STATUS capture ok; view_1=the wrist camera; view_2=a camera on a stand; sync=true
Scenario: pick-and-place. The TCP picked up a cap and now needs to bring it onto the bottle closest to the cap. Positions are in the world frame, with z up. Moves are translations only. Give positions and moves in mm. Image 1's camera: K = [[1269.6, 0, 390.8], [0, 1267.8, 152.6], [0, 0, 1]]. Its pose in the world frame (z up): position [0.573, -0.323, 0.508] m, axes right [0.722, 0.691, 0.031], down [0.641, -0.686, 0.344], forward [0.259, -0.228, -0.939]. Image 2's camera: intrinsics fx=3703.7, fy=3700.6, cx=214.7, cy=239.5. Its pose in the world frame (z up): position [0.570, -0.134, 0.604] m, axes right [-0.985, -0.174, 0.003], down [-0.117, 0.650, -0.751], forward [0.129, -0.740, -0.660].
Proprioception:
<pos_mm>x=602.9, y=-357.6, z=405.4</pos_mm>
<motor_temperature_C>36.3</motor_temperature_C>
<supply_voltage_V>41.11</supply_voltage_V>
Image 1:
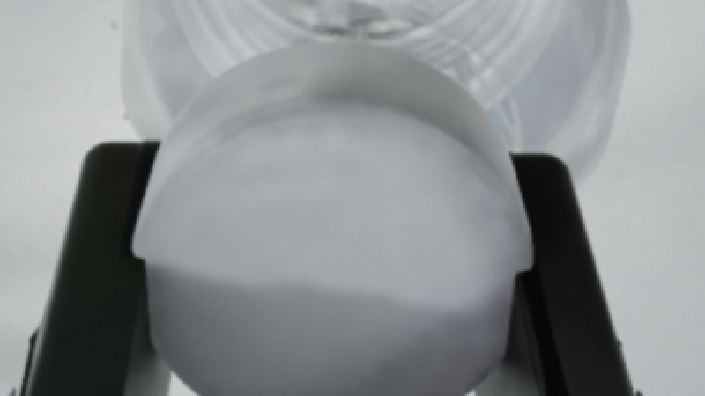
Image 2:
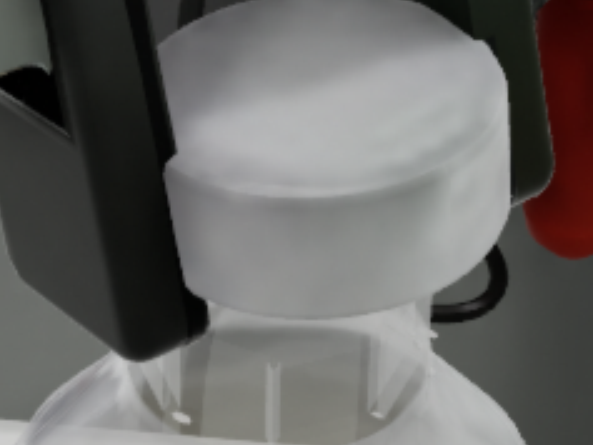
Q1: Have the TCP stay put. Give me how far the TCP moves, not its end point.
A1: x=0.0, y=0.0, z=0.0
